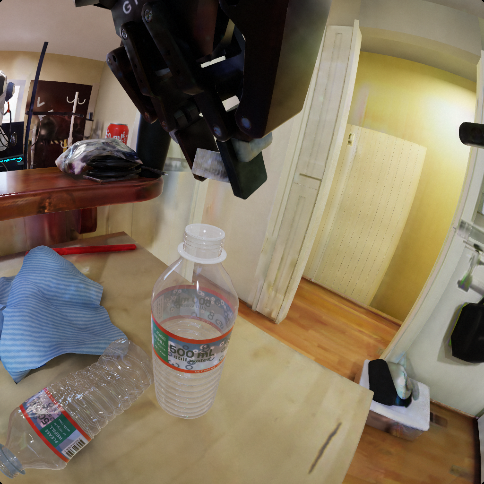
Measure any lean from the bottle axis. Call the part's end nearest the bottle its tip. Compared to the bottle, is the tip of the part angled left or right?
Left.
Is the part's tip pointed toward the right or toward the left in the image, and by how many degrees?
Toward the left, 3°
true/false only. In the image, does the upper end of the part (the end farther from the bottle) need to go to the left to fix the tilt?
true
